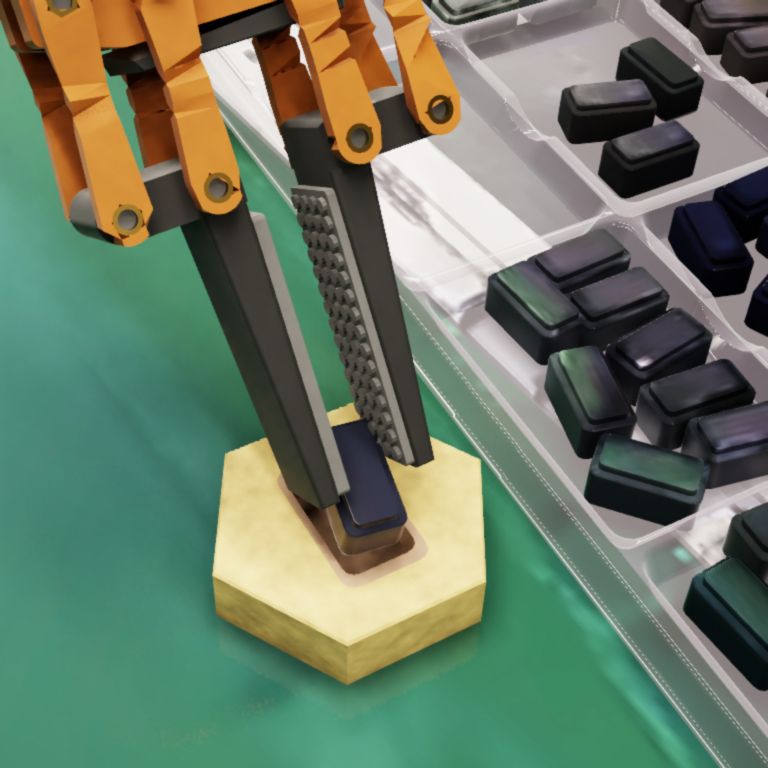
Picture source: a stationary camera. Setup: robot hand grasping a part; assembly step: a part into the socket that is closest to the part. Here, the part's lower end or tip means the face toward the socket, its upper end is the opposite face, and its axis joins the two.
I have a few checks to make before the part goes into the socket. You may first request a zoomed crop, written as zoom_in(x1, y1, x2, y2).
zoom_in(250, 440, 460, 650)
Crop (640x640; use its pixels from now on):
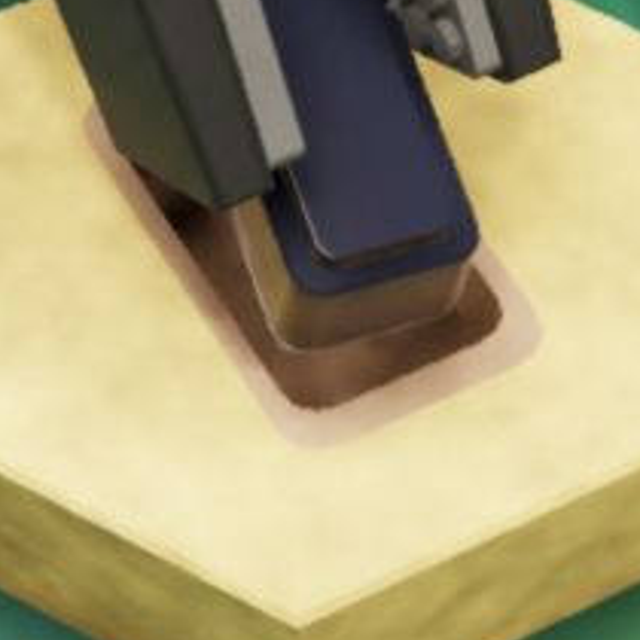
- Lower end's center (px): [314, 176]
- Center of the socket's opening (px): [308, 225]
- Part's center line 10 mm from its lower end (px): [331, 117]
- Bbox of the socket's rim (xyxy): [107, 42, 517, 422]
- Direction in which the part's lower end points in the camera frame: [-0.14, 0.49, 0.86]
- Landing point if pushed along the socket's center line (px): [313, 225]
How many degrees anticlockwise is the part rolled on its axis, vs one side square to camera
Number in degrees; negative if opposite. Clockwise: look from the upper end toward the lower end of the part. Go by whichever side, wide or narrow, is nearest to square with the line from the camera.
+34
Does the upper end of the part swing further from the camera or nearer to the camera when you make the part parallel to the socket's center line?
Further
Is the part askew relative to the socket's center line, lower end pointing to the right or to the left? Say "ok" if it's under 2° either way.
Left
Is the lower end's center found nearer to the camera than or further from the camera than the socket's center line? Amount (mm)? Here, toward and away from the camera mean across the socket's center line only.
0.0 mm
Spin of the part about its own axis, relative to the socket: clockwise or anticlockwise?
Clockwise
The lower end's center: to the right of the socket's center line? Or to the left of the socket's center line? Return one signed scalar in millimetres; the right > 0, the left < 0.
+0.4
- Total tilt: 14°
